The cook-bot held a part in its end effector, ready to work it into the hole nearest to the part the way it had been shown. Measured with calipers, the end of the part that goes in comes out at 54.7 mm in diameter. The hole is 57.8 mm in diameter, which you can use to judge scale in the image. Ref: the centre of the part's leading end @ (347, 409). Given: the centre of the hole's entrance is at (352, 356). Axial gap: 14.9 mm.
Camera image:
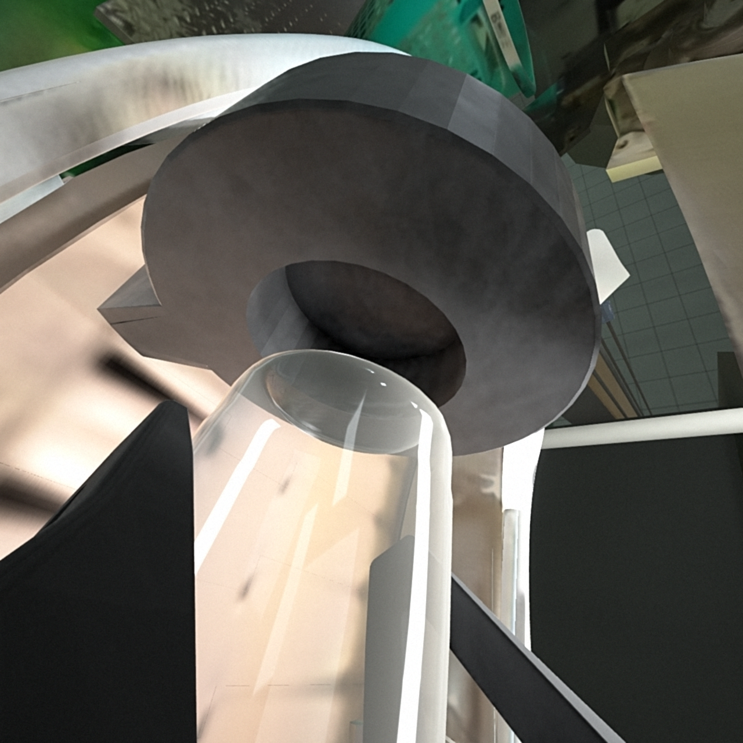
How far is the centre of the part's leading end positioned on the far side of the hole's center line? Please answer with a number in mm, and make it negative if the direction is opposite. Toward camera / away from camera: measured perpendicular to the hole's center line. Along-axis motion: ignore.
0.1
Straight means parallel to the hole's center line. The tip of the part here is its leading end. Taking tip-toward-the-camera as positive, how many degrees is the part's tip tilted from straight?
2 degrees
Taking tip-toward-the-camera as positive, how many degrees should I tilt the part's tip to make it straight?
-2 degrees
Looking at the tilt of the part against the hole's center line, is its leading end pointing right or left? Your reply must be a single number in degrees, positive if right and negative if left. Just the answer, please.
-1
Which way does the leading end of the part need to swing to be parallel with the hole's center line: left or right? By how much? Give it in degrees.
1 deg right
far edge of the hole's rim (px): (334, 408)
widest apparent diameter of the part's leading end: 200 px
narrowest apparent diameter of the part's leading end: 93 px
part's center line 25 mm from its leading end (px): (311, 516)
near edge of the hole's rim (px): (381, 271)
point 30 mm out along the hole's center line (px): (311, 462)
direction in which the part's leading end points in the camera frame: [0.25, -0.79, 0.56]
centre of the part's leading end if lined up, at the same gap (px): (333, 403)
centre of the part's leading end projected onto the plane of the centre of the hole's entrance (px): (364, 361)
